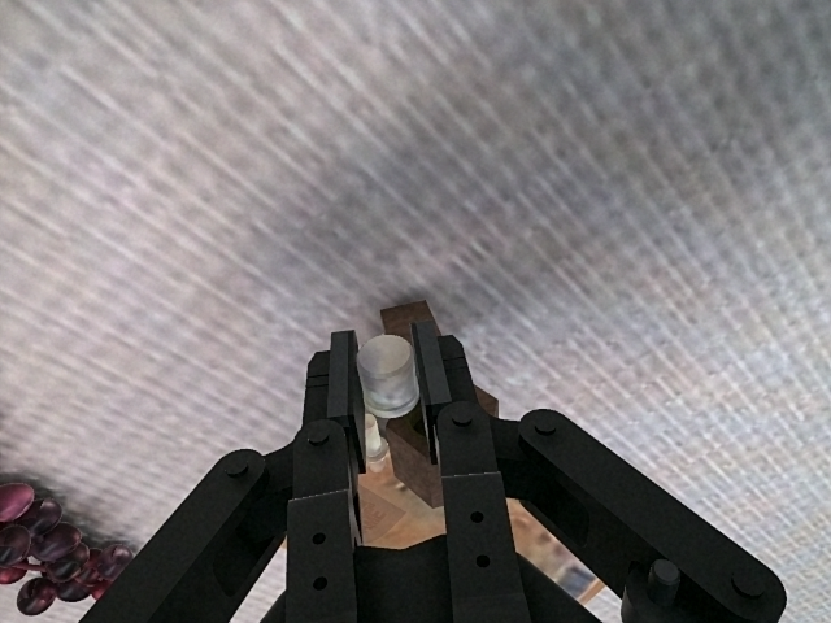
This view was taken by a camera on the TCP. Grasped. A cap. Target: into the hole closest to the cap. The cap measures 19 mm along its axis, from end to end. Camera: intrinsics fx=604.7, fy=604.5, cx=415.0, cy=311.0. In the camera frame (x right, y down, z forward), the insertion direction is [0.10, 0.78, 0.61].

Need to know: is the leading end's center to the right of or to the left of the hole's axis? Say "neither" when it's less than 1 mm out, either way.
Left
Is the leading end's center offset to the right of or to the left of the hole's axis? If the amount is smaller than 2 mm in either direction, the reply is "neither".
Left
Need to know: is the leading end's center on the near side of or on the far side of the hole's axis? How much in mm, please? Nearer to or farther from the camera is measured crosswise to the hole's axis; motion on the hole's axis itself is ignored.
0.6 mm to the near side
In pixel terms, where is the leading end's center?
(391, 395)
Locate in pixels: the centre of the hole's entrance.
(442, 412)
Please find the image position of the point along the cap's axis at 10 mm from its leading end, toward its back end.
(387, 373)
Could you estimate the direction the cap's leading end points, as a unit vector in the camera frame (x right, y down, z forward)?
[0.08, 0.73, 0.68]
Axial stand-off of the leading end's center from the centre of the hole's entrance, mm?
11.3 mm
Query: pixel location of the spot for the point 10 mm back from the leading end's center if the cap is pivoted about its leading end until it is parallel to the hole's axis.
(387, 371)
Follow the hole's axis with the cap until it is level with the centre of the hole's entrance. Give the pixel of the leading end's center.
(395, 420)
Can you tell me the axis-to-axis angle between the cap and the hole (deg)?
5
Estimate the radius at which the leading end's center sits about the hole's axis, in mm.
14.8
